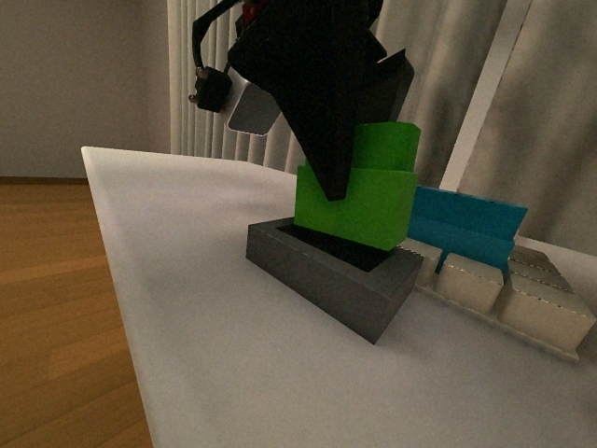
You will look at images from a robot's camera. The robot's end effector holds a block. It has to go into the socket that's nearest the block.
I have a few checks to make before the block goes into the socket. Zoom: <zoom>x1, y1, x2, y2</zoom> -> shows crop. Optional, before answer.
<zoom>210, 100, 470, 360</zoom>
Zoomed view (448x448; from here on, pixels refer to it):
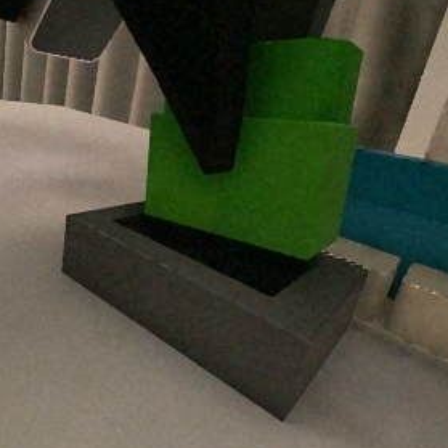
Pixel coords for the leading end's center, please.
[234, 226]
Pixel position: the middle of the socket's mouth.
[206, 242]
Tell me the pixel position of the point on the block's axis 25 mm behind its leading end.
[243, 156]
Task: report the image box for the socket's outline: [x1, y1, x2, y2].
[111, 208, 312, 298]
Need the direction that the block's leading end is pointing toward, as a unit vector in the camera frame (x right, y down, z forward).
[-0.07, 0.97, 0.24]
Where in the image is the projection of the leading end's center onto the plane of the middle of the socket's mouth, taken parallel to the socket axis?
[229, 245]
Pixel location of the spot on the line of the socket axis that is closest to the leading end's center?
[210, 223]
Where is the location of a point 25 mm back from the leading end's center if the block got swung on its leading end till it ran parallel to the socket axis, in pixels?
[250, 157]
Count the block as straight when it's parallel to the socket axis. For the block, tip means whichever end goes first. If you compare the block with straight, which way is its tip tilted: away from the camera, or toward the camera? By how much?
Toward the camera, 3 degrees
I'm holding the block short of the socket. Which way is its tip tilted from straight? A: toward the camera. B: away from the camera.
A
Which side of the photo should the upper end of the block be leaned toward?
The right.
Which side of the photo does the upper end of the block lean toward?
The left.
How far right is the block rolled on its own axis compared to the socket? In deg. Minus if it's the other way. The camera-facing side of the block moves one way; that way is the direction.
-1
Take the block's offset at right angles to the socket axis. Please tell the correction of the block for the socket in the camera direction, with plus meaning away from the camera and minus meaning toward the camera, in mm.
-2.7 mm
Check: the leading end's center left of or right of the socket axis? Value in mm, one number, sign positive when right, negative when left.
8.3
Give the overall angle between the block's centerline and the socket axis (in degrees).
7
